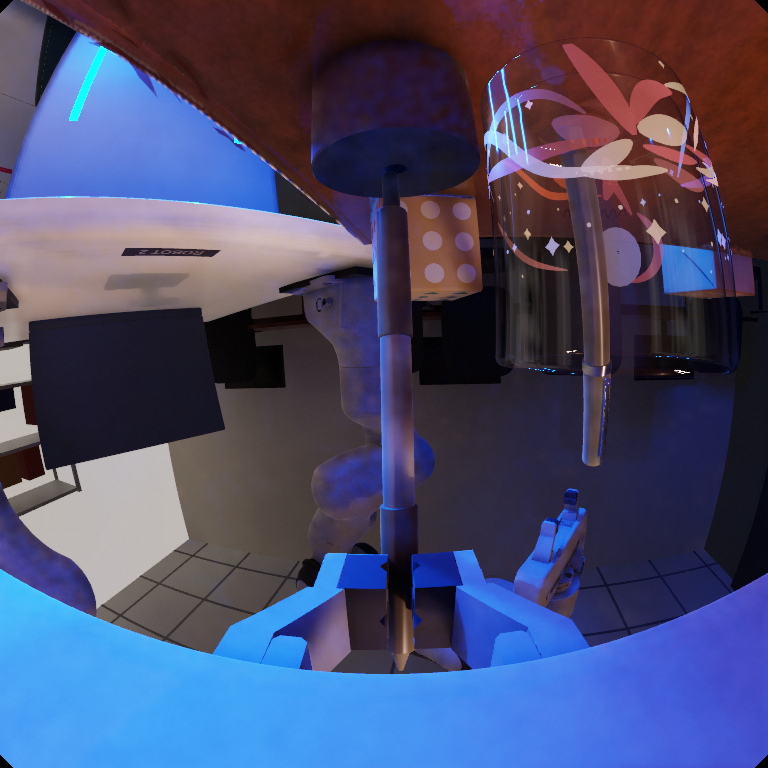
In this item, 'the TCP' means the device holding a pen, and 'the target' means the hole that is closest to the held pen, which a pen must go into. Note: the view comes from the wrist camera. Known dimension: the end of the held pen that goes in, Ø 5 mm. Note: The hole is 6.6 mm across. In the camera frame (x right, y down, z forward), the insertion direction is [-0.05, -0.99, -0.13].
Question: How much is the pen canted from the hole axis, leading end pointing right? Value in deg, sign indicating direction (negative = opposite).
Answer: 1
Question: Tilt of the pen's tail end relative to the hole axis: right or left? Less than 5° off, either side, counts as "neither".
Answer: neither
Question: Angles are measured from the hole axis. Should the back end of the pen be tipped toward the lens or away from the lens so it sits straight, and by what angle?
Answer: Away from the lens, 14°
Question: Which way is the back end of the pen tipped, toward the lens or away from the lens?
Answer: Toward the lens
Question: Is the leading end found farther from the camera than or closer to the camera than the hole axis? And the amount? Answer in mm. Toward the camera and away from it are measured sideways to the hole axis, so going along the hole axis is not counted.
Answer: Farther, 2.6 mm
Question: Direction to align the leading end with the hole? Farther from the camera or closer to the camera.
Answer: Closer
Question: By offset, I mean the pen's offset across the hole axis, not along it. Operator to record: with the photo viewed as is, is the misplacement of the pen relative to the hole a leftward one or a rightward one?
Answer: Leftward
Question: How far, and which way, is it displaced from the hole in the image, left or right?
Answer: 1.8 mm left
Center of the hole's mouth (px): (396, 169)
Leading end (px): (390, 175)
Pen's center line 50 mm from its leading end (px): (395, 333)
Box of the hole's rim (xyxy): [384, 164, 407, 173]
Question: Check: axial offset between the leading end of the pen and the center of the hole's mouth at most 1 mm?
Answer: Yes
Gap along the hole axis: 0.9 mm
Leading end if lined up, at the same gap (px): (396, 171)
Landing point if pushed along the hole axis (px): (390, 172)
